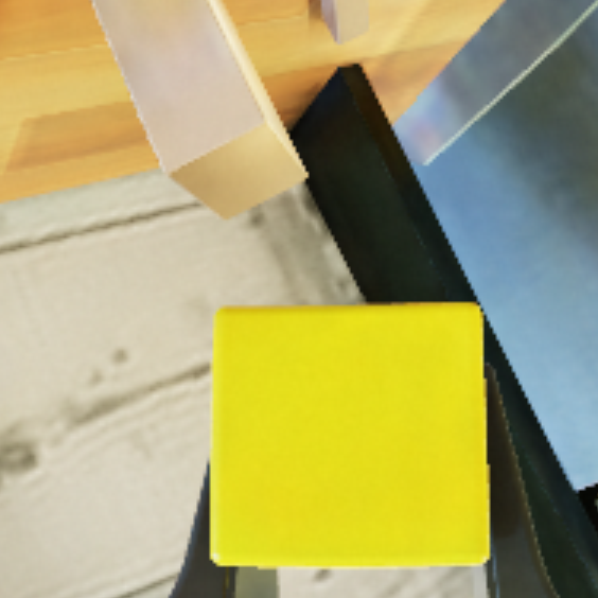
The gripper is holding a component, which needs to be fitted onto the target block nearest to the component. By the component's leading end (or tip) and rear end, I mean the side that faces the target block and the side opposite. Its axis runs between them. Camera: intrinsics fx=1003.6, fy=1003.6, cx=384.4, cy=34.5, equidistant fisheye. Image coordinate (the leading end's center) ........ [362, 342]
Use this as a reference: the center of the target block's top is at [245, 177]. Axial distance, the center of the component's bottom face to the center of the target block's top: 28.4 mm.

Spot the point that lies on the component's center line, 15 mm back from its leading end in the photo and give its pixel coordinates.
[364, 452]

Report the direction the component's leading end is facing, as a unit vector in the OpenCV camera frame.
[-0.02, -0.90, 0.43]

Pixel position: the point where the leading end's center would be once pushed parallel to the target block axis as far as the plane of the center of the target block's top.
[273, 164]

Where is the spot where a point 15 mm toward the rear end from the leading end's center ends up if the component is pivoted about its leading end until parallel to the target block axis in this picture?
[414, 440]

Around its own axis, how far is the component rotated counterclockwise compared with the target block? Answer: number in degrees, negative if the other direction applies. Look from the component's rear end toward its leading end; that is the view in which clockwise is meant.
-5

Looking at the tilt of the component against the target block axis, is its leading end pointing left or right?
right

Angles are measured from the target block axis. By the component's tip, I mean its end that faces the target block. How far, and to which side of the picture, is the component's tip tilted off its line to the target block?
26° to the right

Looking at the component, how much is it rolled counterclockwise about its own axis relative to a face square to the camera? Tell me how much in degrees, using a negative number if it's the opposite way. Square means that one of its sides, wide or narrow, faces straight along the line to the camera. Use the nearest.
4

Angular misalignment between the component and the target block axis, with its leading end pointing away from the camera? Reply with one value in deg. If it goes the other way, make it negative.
1

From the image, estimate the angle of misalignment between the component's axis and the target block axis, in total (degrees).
26
